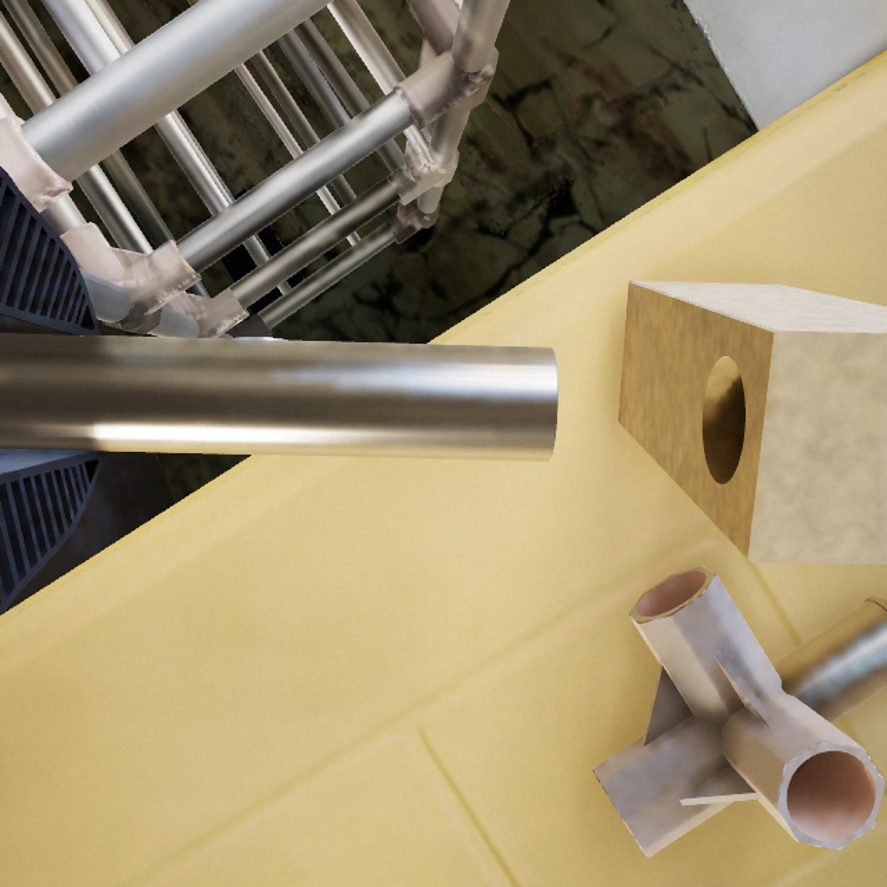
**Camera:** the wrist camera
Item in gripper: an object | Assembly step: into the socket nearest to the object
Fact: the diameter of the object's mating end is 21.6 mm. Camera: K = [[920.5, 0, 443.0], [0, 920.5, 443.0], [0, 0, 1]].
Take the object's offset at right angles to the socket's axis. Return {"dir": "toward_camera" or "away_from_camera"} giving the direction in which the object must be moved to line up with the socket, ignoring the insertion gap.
{"dir": "away_from_camera"}
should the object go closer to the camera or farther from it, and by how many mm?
farther from the camera, 2 mm
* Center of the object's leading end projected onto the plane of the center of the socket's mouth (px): (726, 408)
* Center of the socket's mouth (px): (722, 420)
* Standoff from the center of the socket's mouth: 34 mm
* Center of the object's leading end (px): (550, 404)
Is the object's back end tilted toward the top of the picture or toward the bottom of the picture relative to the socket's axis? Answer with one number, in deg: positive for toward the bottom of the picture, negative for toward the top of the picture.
0
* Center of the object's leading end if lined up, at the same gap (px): (548, 416)
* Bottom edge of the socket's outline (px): (720, 484)
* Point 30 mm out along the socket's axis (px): (567, 417)
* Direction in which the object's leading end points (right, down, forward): [1.00, 0.02, 0.01]
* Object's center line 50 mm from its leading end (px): (285, 398)
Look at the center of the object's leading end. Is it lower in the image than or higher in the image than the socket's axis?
Higher
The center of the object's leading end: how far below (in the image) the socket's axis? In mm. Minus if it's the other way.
-2
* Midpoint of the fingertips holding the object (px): (35, 391)
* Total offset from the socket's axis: 3 mm
